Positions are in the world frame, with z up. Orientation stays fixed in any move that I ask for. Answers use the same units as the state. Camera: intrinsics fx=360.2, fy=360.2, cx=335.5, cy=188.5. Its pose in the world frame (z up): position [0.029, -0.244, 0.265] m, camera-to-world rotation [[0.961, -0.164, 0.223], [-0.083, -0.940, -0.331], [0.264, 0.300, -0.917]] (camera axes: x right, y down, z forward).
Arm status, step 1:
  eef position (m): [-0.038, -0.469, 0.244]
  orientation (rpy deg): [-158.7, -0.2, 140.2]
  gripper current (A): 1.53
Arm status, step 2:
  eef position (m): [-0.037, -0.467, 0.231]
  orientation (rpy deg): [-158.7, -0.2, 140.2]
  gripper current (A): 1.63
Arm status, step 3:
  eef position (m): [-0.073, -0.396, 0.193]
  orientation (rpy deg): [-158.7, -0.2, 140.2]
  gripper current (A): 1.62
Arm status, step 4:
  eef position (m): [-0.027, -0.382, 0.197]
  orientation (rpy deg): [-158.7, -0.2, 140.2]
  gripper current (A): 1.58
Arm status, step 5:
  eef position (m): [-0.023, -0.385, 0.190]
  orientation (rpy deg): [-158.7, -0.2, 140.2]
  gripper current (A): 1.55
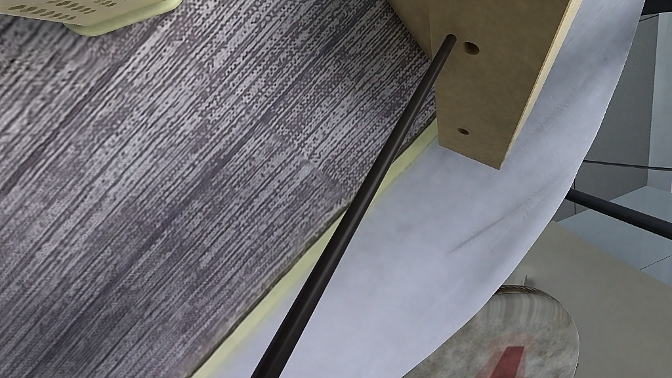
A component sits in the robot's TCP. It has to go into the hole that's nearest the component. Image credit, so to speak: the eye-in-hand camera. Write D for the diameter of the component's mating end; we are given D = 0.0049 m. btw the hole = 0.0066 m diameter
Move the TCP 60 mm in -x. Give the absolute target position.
[-0.083, -0.385, 0.190]
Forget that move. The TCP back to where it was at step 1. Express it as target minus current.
[-0.015, -0.084, 0.054]
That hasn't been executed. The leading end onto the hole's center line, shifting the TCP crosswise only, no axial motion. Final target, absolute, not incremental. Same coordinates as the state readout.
[-0.016, -0.392, 0.186]
